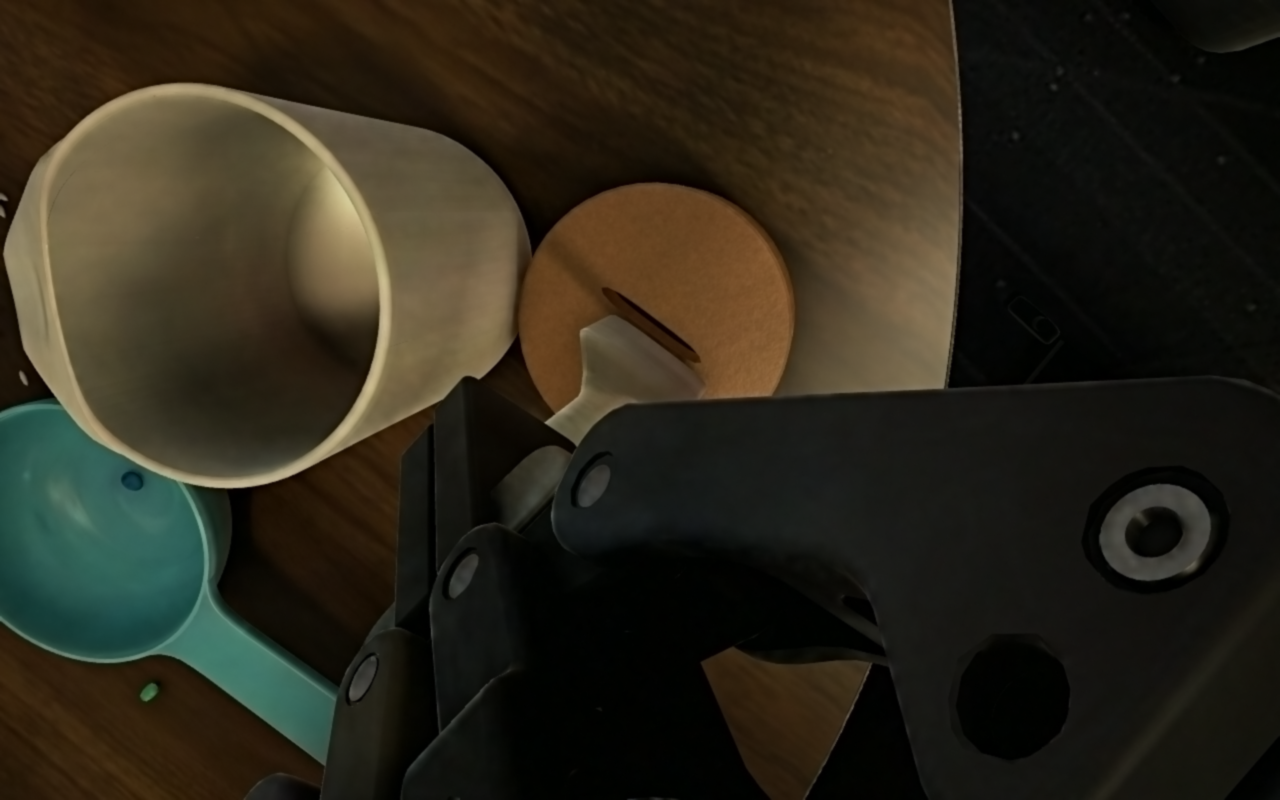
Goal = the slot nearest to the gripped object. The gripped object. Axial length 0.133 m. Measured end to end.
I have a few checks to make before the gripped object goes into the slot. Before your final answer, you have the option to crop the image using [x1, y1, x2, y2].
[500, 210, 780, 490]
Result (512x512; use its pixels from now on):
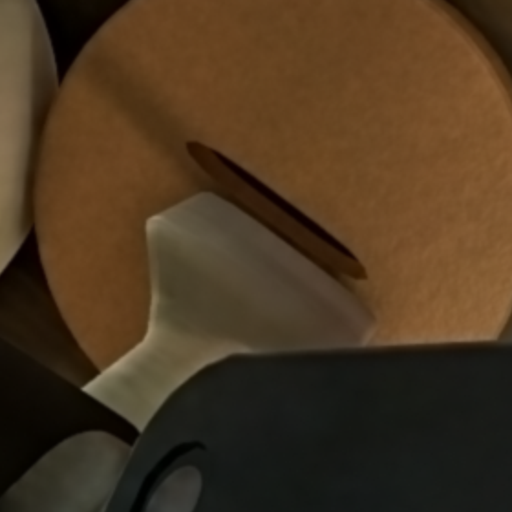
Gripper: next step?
Shift the gripped object 2 mm to the left and 7 mm toward the top of the picture. Then guide it straight in.
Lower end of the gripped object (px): (290, 258)
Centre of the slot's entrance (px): (276, 210)
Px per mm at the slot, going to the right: 7.0
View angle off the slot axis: 12°
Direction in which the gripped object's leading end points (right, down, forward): [0.19, -0.21, 0.96]
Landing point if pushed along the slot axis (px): (292, 256)
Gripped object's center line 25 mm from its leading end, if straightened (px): (257, 286)
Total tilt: 1°
